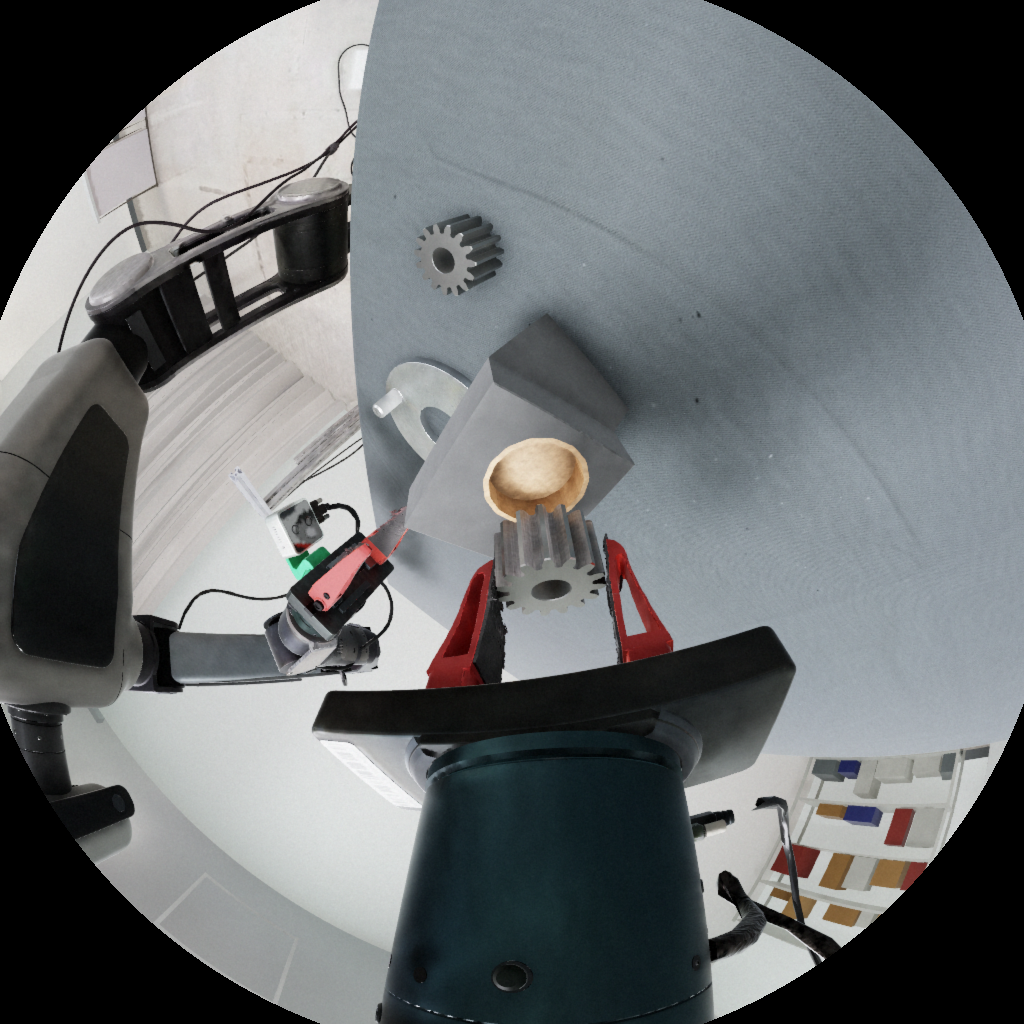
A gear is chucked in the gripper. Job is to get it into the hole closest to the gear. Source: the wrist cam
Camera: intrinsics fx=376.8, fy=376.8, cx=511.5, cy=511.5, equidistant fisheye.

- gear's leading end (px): [544, 537]
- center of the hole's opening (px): [536, 484]
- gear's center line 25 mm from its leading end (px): [551, 589]
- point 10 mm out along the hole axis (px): [540, 498]
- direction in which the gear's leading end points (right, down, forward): [-0.05, -0.74, 0.67]
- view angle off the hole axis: 39°
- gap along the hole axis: 26.6 mm
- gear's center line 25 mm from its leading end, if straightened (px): [555, 585]
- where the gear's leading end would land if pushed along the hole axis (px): [534, 497]
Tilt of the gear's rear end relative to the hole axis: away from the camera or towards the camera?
away
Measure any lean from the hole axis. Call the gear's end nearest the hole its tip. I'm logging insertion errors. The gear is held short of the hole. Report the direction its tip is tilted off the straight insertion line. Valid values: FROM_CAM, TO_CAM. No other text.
TO_CAM
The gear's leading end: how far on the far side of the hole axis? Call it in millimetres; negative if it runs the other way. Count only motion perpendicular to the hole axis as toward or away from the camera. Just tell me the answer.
7.3
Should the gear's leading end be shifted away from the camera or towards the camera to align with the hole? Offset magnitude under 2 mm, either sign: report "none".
towards
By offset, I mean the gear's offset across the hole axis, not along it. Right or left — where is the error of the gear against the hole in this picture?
Left
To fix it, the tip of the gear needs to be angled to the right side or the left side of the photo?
It needs to be angled to the left side.
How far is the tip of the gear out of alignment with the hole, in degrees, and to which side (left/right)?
5 degrees, right
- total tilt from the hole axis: 7°
